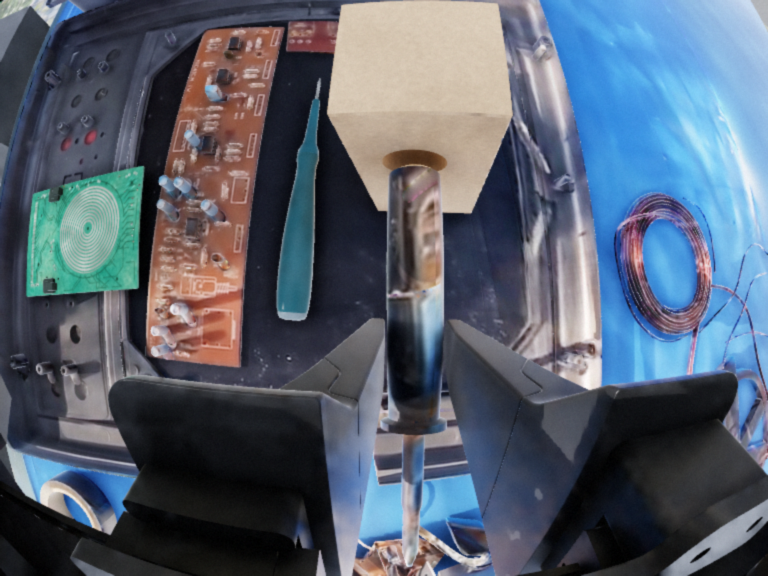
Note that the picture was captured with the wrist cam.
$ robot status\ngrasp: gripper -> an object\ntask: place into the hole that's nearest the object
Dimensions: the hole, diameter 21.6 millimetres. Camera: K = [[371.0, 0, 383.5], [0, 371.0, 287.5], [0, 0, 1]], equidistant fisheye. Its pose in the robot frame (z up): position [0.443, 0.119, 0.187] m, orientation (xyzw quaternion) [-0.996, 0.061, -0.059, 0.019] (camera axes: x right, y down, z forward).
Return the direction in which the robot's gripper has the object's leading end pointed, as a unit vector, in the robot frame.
[0.15, 0.98, -0.11]
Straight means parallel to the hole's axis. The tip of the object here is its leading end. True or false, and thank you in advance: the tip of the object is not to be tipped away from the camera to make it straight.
True
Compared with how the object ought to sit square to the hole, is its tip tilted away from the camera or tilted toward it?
Away from the camera
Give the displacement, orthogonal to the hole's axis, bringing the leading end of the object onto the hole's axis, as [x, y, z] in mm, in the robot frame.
[-0.1, 0.0, 0.6]
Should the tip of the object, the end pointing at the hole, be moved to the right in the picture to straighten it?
Yes
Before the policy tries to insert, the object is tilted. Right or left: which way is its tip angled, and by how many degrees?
Left, 2.1 degrees
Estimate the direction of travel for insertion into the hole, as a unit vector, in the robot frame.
[0.17, 0.99, 0.00]
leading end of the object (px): [414, 173]
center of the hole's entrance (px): [414, 162]
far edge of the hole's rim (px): [414, 174]
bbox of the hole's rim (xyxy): [381, 149, 447, 174]
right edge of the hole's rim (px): [447, 164]
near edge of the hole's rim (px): [414, 149]
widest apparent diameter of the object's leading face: 52 px
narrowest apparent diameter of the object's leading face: 23 px
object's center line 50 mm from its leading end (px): [415, 327]
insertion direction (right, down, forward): [0.04, -1.00, 0.05]
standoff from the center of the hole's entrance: 4 mm
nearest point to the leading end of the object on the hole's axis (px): [414, 172]
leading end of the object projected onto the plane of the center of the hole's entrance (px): [414, 163]
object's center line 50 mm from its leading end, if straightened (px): [409, 327]
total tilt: 6.3°
